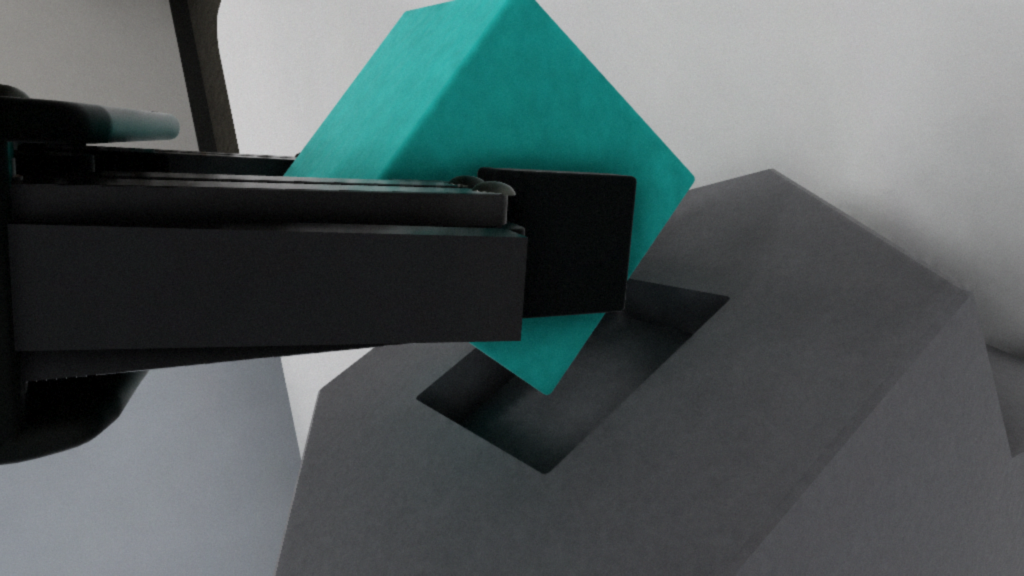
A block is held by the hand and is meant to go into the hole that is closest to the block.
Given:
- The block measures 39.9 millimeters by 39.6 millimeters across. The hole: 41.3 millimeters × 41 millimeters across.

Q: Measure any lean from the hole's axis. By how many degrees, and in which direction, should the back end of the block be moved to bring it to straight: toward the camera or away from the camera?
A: 11°, away from the camera
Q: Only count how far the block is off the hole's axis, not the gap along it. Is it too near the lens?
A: No
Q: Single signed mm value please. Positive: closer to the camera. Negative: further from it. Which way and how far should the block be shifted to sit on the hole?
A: 7.3
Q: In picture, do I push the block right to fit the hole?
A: No
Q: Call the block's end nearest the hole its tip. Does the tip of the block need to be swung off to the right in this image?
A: No.
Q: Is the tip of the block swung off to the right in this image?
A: Yes.
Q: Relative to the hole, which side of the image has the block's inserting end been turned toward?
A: Right
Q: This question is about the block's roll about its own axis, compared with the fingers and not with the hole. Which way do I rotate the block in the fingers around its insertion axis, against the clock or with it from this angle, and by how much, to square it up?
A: Against the clock, 2°
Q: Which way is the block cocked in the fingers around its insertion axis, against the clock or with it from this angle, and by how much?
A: With the clock, 2°
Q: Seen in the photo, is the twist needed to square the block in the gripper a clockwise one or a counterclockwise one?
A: It's a counterclockwise twist.
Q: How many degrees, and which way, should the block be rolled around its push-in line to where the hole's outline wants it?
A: 7° counterclockwise.
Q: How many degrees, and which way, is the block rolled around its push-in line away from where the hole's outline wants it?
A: 7° clockwise.
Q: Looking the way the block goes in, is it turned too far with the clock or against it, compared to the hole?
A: With it
